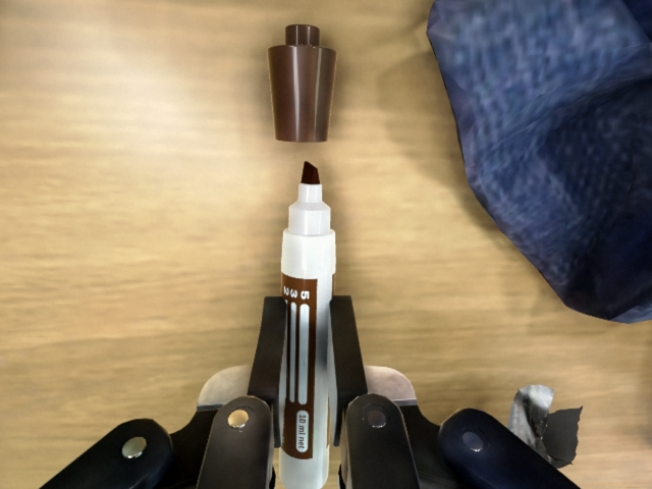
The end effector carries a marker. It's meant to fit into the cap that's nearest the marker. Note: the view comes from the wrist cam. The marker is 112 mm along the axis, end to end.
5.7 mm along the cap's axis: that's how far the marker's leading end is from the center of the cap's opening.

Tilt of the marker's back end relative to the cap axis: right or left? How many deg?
0°
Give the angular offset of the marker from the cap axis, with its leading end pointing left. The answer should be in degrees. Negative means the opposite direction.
0
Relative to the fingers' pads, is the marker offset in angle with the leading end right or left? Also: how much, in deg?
1° right
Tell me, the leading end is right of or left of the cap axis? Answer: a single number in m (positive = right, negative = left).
0.002
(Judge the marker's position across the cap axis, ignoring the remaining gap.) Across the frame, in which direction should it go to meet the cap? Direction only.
left
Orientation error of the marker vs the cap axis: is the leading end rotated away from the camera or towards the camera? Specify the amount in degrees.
6° away
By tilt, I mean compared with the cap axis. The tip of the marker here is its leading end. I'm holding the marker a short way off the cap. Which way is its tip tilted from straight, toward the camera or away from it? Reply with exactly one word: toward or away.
away
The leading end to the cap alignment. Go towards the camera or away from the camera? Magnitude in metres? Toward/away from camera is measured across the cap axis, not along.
Hard to tell from this view: somewhere between 0.011 m towards and 0.005 m away. A closer look or another angle would help.
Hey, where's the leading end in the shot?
[309, 161]
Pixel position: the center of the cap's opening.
[301, 140]
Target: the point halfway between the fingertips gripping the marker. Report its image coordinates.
[307, 319]
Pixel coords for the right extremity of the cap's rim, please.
[325, 141]
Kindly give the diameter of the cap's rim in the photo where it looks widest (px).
47
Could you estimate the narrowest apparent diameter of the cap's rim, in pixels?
4
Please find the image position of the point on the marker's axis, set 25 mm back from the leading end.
[308, 244]
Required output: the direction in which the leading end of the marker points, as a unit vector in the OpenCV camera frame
[0.03, -0.97, -0.25]
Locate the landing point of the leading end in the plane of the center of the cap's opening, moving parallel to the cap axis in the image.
[310, 141]
